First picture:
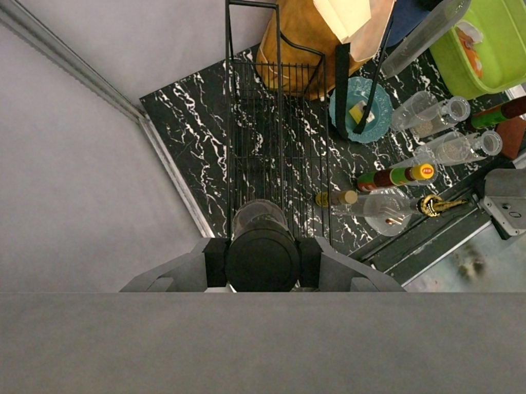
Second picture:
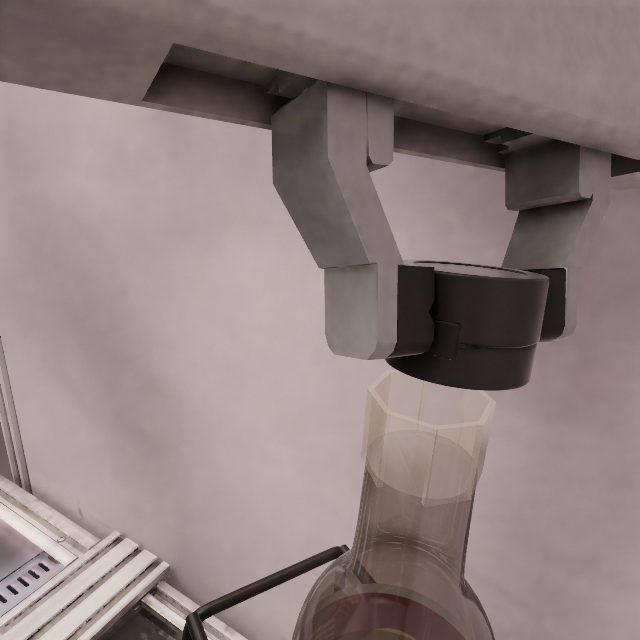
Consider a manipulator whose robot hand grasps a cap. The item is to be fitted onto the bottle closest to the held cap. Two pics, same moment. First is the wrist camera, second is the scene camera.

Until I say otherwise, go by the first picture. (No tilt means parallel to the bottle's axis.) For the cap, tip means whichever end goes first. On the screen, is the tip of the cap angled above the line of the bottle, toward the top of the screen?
Yes
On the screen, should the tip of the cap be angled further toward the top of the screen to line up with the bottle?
No
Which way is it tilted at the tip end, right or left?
right
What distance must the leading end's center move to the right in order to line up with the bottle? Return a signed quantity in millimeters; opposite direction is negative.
6.2
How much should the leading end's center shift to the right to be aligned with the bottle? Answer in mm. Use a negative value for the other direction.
6.2
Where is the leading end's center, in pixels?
[263, 247]
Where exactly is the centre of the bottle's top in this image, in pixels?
[272, 245]
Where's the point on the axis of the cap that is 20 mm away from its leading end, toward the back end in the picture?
[262, 263]
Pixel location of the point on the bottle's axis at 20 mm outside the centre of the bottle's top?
[278, 254]
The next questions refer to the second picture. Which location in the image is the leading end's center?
[454, 365]
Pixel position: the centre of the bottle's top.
[430, 394]
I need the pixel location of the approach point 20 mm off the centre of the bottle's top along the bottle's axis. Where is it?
[442, 313]
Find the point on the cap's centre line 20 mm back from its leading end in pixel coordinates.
[466, 281]
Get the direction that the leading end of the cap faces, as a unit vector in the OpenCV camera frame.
[-0.08, 0.97, 0.21]
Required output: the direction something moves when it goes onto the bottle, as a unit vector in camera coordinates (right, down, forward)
[-0.05, 0.94, 0.35]
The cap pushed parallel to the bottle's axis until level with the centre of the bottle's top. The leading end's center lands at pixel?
[450, 389]
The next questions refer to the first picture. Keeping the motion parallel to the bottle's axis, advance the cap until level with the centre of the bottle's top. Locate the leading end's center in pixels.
[262, 245]
